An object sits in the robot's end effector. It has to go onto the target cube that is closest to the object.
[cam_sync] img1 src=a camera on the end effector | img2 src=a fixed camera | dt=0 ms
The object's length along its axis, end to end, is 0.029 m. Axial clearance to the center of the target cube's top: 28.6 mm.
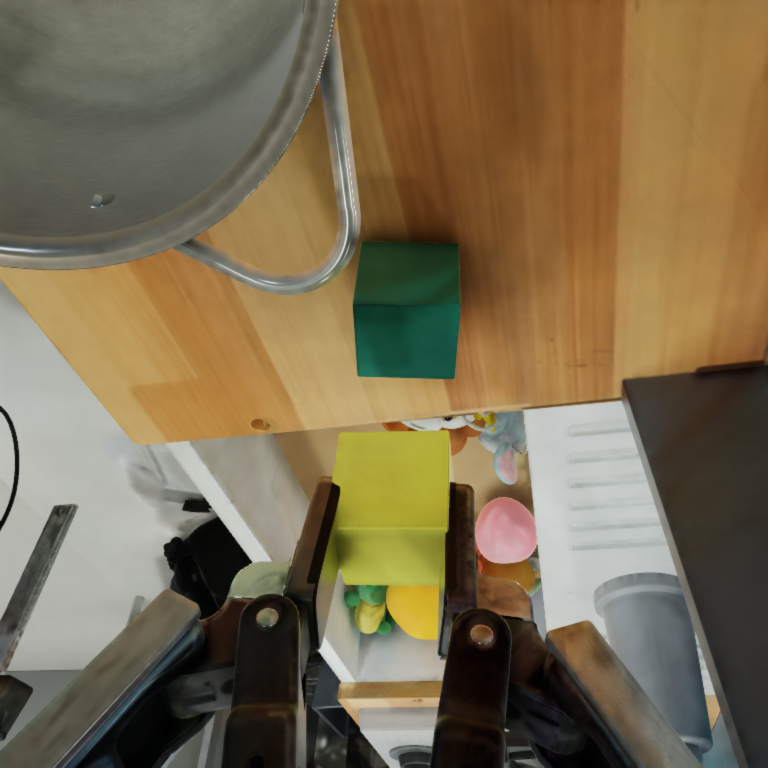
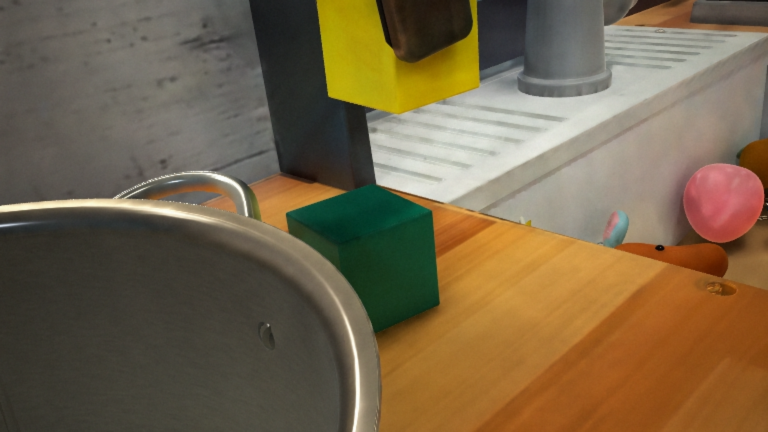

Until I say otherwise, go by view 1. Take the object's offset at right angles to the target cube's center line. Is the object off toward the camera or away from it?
away
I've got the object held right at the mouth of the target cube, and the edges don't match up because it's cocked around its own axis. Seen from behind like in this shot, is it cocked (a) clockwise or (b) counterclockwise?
b
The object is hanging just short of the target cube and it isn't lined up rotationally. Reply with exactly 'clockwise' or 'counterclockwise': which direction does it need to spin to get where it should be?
clockwise
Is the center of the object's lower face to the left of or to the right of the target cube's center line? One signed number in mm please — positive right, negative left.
0
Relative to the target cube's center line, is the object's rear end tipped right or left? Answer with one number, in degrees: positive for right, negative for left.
-1
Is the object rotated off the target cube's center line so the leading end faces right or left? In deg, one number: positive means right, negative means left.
1
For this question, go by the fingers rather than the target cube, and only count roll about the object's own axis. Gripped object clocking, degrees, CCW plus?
+7°
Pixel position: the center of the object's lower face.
(399, 462)
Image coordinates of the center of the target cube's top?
(406, 344)
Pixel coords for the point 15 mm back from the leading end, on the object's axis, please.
(396, 509)
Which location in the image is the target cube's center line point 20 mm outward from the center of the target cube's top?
(403, 396)
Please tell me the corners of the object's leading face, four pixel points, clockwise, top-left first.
(338, 431), (449, 429), (454, 491), (356, 492)
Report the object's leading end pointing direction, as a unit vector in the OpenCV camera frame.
[0.08, -0.73, 0.67]
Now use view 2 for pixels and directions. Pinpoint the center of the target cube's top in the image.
(357, 211)
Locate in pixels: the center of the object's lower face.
(403, 92)
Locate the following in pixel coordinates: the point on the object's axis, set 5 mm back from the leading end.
(401, 74)
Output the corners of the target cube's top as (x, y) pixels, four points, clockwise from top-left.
(283, 212), (372, 182), (434, 209), (338, 245)
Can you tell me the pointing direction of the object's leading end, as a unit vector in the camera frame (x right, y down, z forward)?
[0.09, 0.91, 0.41]
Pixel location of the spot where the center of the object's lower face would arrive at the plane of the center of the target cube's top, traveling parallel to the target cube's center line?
(412, 192)
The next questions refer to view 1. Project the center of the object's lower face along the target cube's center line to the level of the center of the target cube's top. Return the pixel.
(403, 386)
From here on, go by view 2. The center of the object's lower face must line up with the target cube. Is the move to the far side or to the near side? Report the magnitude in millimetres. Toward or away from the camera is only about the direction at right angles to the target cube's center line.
9 mm to the near side
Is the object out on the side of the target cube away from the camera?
Yes
